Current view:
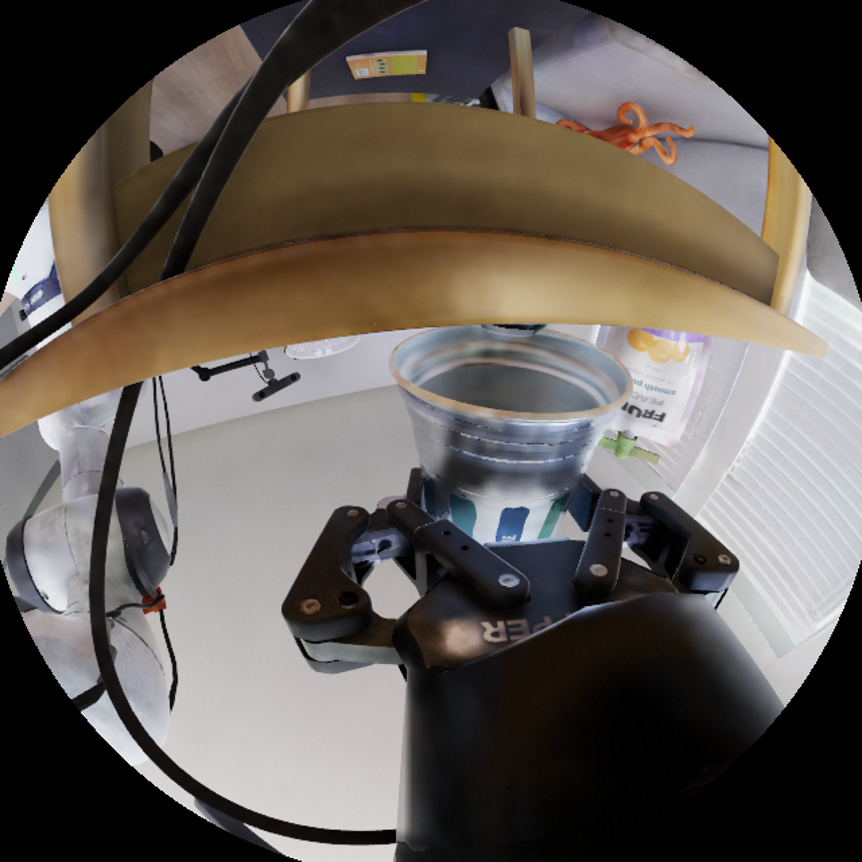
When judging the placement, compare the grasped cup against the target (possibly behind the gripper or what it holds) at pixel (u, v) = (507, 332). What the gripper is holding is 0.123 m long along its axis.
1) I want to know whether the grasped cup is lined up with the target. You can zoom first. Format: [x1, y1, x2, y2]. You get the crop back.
[370, 220, 790, 640]
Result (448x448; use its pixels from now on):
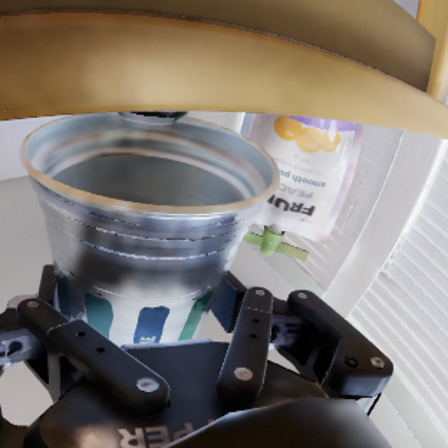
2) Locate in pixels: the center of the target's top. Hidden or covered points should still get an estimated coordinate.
(146, 120)
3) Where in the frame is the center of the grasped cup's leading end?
(151, 141)
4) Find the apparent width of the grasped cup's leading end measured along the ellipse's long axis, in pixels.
263
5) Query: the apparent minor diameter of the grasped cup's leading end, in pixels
97
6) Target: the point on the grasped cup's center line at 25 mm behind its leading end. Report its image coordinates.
(146, 200)
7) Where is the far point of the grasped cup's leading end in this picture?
(154, 110)
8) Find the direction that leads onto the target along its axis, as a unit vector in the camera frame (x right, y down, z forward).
[-0.01, -0.80, -0.60]
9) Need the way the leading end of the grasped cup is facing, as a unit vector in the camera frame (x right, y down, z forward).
[-0.03, -0.83, -0.56]
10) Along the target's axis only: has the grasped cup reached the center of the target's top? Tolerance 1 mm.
No
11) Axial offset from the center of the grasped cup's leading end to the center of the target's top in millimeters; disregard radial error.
7.2 mm
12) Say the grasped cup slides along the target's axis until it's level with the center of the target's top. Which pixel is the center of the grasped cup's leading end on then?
(153, 122)
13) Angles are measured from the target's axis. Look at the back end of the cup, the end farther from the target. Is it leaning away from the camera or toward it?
Toward it
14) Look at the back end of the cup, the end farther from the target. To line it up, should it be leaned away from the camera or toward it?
Away
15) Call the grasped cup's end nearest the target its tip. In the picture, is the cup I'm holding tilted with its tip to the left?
Yes
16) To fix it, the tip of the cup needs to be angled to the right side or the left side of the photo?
It needs to be angled to the right side.
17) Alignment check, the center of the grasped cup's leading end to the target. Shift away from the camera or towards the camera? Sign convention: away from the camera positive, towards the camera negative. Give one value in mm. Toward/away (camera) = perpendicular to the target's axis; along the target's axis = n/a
1.8
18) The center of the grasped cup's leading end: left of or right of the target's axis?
Right
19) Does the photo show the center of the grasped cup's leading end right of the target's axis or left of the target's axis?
Right
